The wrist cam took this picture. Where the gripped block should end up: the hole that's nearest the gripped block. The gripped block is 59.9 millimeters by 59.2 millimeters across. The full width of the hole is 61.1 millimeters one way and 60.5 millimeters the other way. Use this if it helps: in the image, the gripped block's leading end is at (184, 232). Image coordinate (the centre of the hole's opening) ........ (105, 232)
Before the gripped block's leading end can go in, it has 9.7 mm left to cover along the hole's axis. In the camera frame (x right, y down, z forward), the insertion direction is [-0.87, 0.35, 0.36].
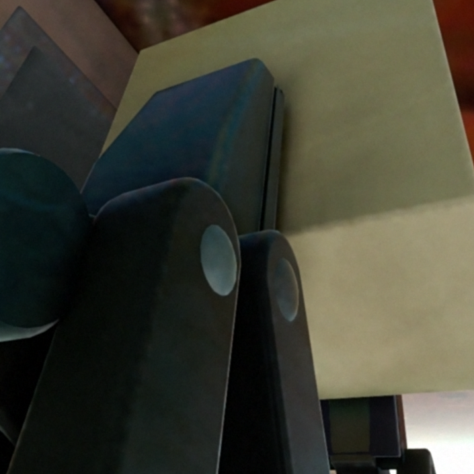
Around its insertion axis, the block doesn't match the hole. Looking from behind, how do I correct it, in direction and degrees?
Clockwise by 3°
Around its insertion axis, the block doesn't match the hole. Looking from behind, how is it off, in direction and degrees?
Counter-clockwise by 3°
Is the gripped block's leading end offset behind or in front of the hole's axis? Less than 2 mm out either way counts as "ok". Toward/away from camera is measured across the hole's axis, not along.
behind
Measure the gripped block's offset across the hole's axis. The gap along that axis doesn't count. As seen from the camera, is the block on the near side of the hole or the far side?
far
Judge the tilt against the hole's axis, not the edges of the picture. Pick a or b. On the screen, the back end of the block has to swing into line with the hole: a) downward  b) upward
b
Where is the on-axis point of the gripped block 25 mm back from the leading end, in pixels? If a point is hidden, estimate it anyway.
(286, 211)
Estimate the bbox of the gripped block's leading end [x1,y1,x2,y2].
[49, 49, 250, 406]
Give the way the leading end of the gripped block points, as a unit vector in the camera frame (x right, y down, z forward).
[-0.91, 0.19, 0.37]
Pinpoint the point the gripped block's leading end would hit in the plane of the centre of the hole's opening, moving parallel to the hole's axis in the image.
(151, 246)
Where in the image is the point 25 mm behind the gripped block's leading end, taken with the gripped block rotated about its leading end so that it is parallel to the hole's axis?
(281, 191)
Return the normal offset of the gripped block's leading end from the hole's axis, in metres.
0.0151 m
